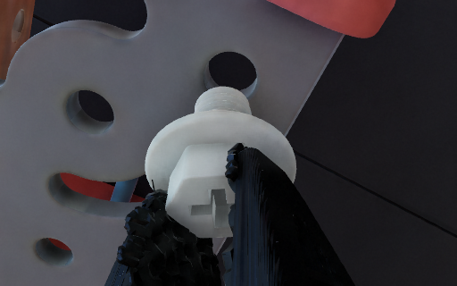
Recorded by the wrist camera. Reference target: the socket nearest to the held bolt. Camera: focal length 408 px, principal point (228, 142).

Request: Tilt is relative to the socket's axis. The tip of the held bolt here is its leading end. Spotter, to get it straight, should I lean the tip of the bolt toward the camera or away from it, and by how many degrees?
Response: Away from the camera, 10°
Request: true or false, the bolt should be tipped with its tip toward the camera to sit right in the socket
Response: false
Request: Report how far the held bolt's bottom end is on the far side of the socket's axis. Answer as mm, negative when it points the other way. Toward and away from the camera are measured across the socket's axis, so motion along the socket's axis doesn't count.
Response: 3
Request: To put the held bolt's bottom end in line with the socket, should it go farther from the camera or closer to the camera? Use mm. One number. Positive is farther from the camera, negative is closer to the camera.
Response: -3
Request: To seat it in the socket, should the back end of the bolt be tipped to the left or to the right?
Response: left
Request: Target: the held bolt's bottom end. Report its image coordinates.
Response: (223, 104)
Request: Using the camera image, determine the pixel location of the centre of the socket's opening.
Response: (230, 78)
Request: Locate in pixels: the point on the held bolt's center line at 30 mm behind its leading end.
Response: (220, 188)
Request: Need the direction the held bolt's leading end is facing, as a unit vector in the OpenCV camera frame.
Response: [0.01, -0.68, 0.73]
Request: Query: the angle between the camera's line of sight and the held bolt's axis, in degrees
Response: 37°
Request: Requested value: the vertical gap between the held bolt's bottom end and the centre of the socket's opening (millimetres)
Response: 10 mm
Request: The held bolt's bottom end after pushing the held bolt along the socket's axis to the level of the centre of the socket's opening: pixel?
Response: (228, 89)
